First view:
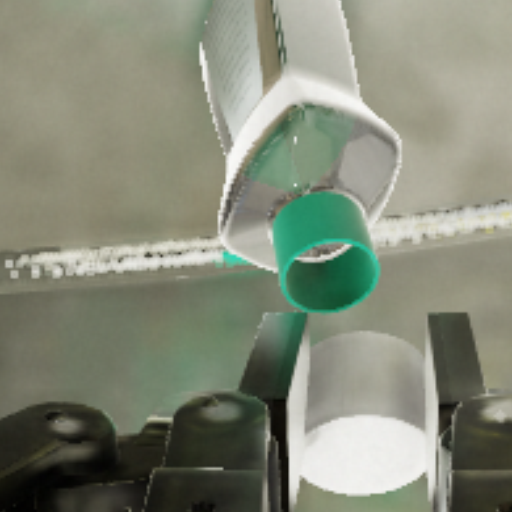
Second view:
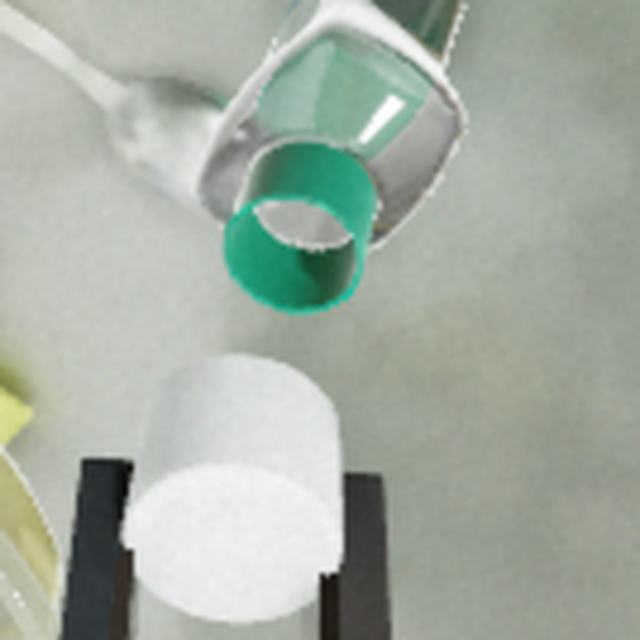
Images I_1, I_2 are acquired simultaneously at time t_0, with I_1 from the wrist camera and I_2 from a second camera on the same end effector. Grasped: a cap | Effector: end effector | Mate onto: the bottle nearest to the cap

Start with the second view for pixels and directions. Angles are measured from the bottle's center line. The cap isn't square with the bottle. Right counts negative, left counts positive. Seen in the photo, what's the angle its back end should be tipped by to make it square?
9°
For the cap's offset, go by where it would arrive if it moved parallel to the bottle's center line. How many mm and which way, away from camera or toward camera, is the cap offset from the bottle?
4.3 mm away from the camera.
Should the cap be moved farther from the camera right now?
No
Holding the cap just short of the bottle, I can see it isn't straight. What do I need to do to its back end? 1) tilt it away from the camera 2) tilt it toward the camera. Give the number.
1
